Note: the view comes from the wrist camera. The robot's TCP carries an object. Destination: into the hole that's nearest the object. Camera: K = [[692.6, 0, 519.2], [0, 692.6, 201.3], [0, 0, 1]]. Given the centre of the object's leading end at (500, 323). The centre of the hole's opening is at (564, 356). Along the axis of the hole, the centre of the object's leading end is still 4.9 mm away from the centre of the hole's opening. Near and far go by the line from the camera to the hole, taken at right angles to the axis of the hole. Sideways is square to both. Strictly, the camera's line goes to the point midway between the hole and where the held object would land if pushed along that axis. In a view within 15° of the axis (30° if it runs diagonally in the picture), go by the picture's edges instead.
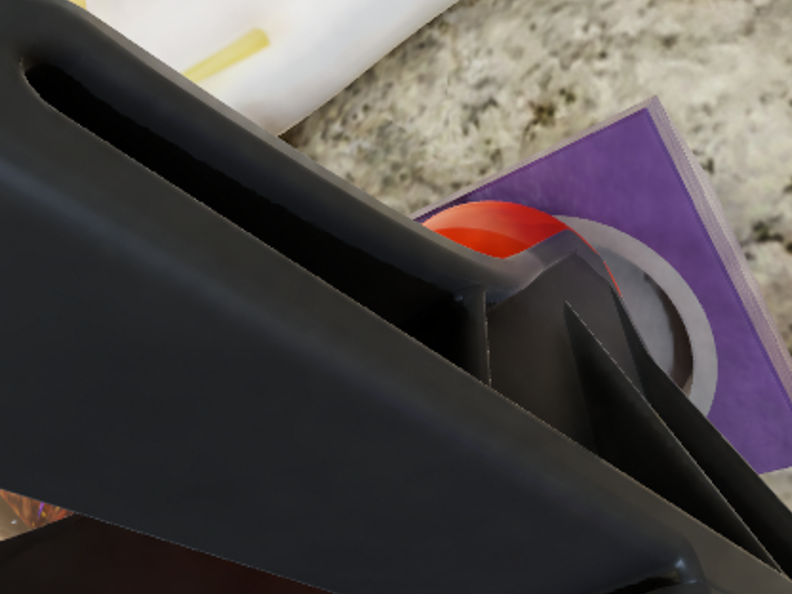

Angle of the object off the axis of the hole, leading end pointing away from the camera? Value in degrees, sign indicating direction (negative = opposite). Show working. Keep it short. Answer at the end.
Leading end at (500, 323)
10 mm back along its center line: (487, 342)
If it were straight, that would be at (485, 344)
The difference has a component of 3.0 px toward the camera
At about 3.95 px/mm, that's 3.0 / 3.95 = 0.8 mm
Its tail end leans asin(0.8 / 10) = 5° that way, so its leading end points away from the camera
So: 5

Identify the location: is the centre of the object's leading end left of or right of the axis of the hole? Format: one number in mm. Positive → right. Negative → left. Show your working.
Leading end at (500, 323), hole at (564, 356)
Gap along the axis ≈ 4.9 mm
Pushed straight in, it lands at (507, 314)
Its miss has a component of 70.0 px left
Scale that way ≈ 4.35 px/mm
Offset = 70.0 / 4.35 = 16.1 mm
So: -16.1
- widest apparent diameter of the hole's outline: 255 px
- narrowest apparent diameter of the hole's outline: 215 px
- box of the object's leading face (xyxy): [385, 200, 628, 437]
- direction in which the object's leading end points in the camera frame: [0.26, -0.23, 0.94]
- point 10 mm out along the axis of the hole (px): (553, 378)
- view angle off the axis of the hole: 32°
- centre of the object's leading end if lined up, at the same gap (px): (558, 366)
